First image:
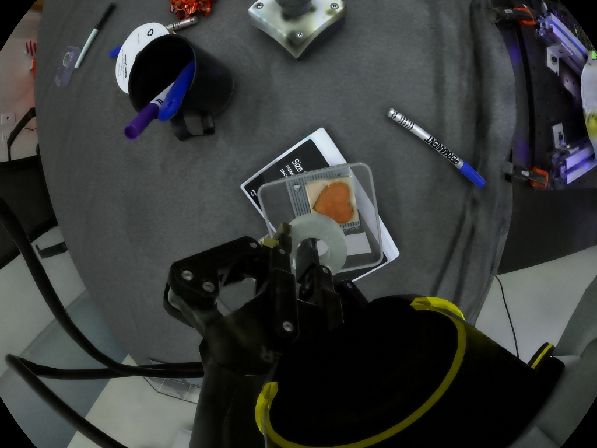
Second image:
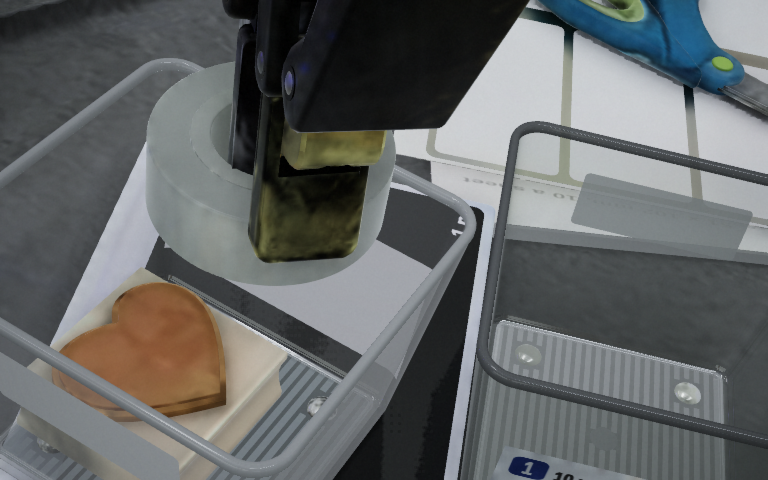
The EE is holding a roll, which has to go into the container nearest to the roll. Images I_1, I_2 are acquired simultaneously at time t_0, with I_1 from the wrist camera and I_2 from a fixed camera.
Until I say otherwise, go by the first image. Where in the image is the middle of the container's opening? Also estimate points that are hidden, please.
(323, 227)

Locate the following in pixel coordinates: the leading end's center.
(313, 243)

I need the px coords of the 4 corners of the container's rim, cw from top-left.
(257, 188), (367, 163), (382, 263), (286, 279)

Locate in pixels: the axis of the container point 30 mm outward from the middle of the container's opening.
(323, 243)

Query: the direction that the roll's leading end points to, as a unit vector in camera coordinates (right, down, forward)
[0.10, -0.37, 0.92]

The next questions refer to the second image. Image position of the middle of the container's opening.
(208, 232)

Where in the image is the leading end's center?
(266, 198)

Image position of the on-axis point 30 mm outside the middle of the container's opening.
(216, 134)

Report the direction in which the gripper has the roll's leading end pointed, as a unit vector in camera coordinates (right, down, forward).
[-0.15, 0.70, 0.70]

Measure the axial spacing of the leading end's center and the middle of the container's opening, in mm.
11.6

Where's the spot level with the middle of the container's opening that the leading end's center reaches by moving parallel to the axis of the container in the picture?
(261, 234)

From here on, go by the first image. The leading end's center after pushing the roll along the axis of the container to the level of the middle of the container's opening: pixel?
(314, 237)

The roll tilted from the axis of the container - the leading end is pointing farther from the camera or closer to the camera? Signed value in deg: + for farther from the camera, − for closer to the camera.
1

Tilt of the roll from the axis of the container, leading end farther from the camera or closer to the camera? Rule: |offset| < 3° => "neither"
neither

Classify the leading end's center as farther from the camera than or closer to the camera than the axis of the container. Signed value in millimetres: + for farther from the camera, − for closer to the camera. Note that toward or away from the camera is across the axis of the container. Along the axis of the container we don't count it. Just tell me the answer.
9.7
